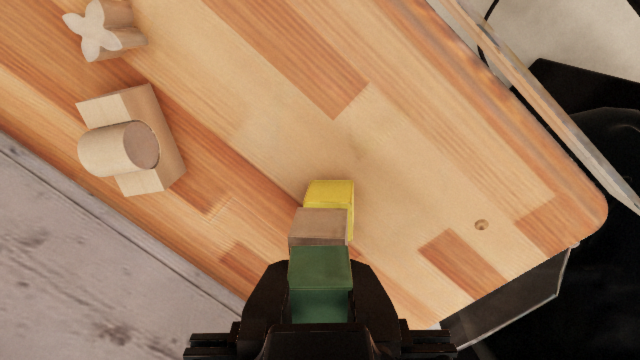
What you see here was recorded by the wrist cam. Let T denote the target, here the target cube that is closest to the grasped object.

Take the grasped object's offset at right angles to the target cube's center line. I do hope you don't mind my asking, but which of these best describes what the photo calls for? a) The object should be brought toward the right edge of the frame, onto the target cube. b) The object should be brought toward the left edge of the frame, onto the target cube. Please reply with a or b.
b

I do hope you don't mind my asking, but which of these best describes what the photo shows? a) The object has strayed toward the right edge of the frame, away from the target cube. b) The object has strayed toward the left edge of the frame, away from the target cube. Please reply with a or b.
a

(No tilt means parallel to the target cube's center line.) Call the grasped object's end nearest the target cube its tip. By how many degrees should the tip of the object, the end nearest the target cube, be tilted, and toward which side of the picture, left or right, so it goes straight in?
7° to the right
